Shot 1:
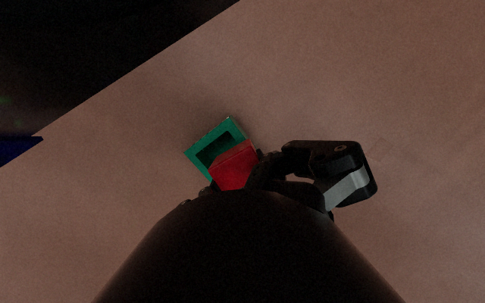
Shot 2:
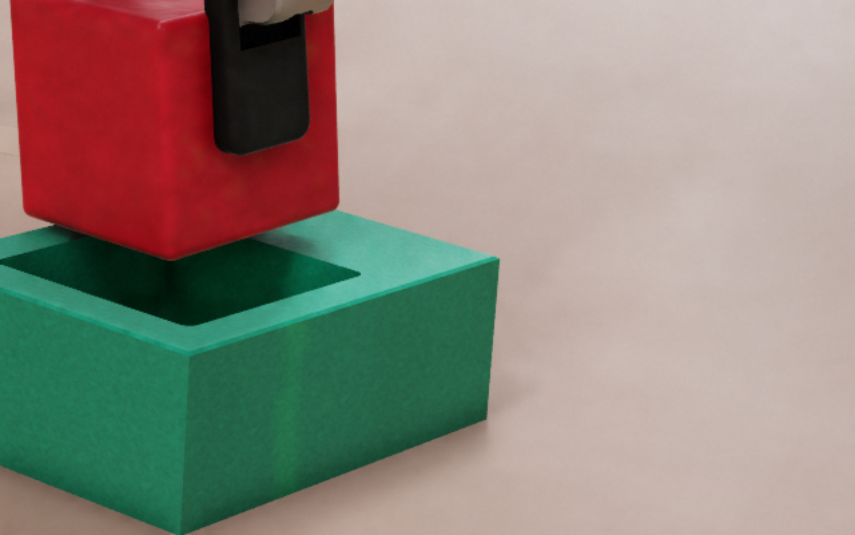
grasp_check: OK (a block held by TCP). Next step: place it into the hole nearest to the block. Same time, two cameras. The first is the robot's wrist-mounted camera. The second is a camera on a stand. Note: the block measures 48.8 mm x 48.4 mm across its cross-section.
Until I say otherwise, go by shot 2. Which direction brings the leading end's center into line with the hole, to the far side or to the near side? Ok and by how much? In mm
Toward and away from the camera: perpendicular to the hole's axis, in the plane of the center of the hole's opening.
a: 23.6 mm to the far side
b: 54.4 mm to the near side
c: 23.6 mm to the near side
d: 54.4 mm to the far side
c
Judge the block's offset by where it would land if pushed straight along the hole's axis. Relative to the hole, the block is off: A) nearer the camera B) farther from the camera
B
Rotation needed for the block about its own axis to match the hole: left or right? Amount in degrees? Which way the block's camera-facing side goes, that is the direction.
Right, 6°
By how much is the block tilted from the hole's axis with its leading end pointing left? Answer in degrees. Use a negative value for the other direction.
-5
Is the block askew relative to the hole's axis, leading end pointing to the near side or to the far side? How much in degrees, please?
Far side, 1°
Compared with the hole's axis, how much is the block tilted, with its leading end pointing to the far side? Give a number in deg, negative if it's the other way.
1
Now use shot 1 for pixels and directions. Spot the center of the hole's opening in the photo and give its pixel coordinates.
[224, 158]
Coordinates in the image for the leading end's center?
[241, 163]
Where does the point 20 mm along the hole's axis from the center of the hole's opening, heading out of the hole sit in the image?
[222, 165]
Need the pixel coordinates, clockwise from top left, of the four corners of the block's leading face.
[215, 156], [249, 137], [267, 169], [235, 187]
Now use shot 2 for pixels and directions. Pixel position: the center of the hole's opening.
[180, 267]
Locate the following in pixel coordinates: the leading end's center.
[181, 214]
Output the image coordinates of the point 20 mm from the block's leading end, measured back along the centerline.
[177, 122]
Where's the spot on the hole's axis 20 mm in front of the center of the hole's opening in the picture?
[185, 173]
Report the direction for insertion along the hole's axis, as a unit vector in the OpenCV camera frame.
[-0.07, 0.95, 0.29]
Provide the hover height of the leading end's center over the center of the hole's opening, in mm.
4.4 mm
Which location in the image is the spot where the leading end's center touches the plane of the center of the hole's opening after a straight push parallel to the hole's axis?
[180, 234]
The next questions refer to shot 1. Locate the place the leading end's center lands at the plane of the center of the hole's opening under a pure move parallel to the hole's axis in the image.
[241, 162]
